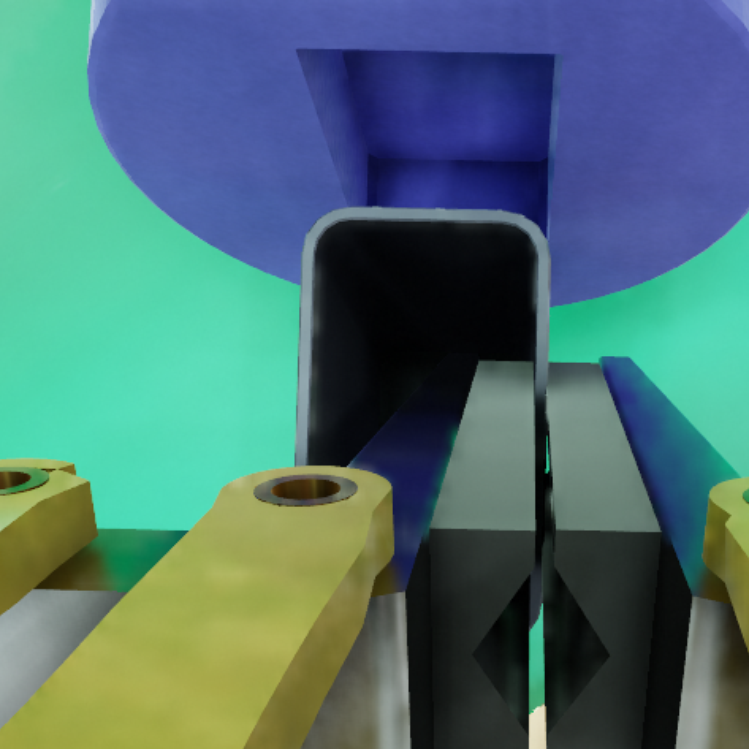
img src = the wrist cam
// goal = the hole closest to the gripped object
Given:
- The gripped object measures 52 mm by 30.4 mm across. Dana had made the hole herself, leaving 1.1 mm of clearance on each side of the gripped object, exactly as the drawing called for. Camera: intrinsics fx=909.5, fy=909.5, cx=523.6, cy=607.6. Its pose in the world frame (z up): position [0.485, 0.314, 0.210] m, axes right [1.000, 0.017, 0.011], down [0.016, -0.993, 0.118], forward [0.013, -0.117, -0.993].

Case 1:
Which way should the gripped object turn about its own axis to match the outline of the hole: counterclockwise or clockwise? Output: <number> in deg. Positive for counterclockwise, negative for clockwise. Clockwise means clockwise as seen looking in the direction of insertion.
0
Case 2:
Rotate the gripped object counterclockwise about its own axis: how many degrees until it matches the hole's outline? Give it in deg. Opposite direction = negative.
0
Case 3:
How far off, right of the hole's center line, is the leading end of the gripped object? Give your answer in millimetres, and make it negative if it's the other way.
0
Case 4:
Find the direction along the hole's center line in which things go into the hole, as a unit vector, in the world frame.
[0.00, 0.98, -0.22]
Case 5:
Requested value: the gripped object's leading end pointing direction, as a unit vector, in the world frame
[0.01, 0.99, -0.15]
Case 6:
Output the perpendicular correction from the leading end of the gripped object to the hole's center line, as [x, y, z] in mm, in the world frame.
[-0.3, 0.1, 0.5]
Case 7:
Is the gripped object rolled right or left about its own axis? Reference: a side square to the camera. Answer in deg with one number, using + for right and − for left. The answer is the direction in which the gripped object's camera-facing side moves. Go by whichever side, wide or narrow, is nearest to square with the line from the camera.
-5
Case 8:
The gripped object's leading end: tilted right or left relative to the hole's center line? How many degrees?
0 deg
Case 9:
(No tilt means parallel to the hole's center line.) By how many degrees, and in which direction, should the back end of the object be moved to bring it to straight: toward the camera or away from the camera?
4°, toward the camera
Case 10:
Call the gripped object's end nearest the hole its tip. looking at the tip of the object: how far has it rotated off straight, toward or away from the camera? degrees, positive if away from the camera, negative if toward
-4°
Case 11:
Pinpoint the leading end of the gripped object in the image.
(445, 288)
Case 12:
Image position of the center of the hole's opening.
(445, 178)
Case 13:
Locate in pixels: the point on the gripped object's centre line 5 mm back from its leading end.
(444, 321)
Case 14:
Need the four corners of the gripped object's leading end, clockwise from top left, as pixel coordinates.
(319, 203), (534, 209), (530, 346), (384, 343)
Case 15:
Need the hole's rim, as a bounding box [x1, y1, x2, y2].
[295, 48, 563, 265]
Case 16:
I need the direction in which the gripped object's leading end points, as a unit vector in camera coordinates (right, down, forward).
[0.02, -1.00, 0.03]
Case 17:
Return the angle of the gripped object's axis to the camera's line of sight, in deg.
69 deg
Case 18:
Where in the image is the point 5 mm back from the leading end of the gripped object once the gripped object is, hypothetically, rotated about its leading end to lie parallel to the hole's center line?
(444, 320)
